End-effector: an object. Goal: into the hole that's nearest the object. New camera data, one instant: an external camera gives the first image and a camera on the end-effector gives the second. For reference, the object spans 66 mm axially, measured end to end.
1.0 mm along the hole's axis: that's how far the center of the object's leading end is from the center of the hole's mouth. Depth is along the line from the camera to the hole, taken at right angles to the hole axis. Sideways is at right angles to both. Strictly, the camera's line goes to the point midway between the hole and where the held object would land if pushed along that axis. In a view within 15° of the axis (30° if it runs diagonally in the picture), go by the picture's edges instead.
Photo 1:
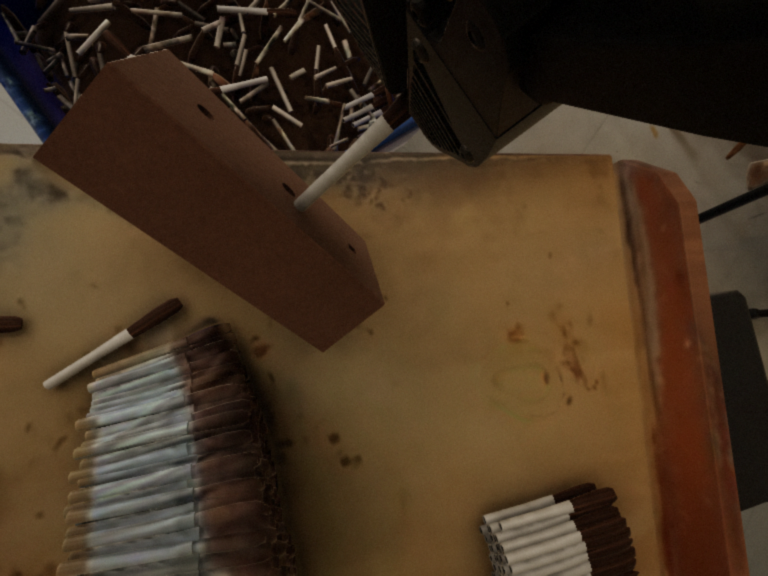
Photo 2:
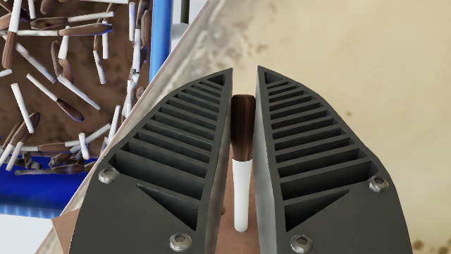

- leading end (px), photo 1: [298, 206]
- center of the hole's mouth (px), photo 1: [288, 189]
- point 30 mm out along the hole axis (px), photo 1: [351, 130]
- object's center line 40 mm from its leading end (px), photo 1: [387, 122]
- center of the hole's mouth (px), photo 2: [217, 210]
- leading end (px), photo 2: [241, 226]
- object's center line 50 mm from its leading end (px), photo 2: [242, 135]
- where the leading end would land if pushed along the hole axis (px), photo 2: [241, 228]
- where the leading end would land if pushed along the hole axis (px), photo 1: [296, 208]
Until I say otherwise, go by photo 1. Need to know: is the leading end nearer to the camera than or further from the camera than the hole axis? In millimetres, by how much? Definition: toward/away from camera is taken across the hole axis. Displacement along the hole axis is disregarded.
nearer, 9.7 mm
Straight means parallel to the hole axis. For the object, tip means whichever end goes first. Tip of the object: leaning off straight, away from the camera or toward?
Away
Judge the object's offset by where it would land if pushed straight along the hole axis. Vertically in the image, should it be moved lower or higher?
Higher
